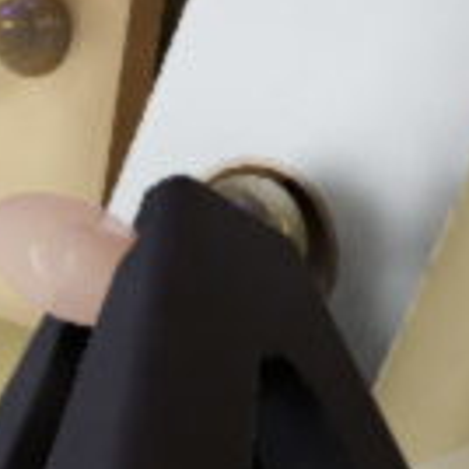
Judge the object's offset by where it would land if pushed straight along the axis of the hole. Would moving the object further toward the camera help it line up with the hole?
No

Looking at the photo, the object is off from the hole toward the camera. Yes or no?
Yes

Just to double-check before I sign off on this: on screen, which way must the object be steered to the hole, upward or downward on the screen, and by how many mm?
Downward, 0.8 mm

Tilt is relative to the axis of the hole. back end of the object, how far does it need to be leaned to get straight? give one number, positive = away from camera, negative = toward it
-4°

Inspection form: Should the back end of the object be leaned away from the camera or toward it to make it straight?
The back end should be leaned 4° toward the camera.

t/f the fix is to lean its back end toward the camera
true
